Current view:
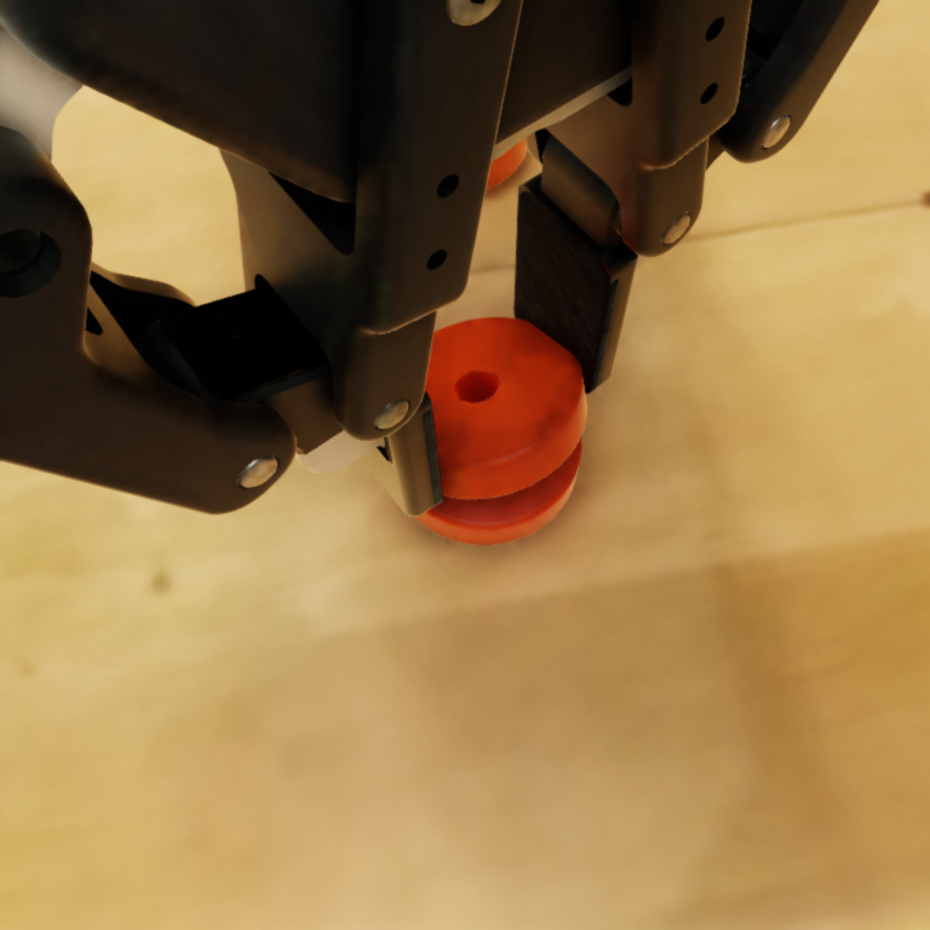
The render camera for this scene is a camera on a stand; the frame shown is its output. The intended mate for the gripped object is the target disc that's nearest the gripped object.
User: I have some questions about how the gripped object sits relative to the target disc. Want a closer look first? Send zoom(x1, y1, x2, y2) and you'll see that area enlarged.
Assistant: zoom(350, 210, 690, 550)
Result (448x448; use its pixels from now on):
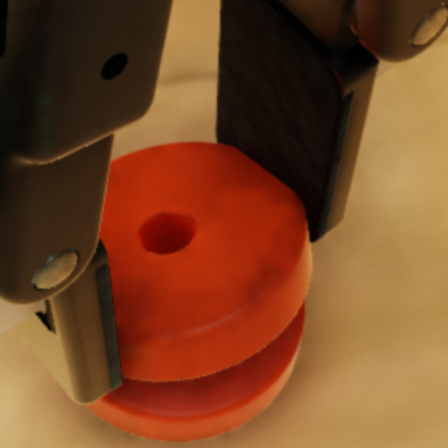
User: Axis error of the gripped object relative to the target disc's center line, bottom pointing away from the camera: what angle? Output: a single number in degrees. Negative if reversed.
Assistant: -13
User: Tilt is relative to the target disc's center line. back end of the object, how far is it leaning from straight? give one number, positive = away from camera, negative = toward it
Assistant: +13°
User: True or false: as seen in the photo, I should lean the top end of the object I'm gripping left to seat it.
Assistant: False
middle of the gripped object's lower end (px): [179, 278]
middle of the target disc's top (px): [177, 300]
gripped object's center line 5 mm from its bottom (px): [172, 253]
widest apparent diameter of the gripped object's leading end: 266 px
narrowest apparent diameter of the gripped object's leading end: 193 px
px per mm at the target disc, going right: 6.9
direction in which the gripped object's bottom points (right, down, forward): [0.20, 0.63, 0.75]
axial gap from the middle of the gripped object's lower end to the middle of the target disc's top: 6.4 mm
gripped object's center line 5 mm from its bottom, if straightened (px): [179, 260]
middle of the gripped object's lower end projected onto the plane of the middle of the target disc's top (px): [178, 299]
